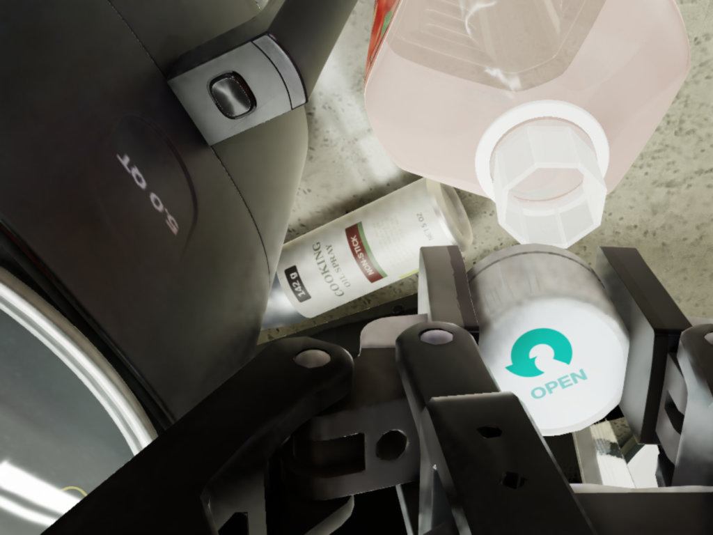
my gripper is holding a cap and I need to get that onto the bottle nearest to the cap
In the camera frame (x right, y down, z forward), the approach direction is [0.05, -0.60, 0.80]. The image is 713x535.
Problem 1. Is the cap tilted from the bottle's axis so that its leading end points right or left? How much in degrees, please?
4 degrees left

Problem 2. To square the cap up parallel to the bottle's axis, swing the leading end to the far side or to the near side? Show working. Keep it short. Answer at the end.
Leading end at (527, 315)
20 mm back along its center line: (545, 368)
If it were straight, that would be at (540, 387)
The difference has a component of 16.0 px to the near side
At about 3.97 px/mm, that's 16.0 / 3.97 = 4.0 mm
Its rear end leans asin(4.0 / 20) = 12° that way, so its leading end points to the far side
=> Near side
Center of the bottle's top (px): (551, 207)
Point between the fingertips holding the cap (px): (522, 291)
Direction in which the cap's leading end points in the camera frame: [0.03, -0.42, 0.91]
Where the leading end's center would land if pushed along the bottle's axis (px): (510, 220)
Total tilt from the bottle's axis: 12 degrees
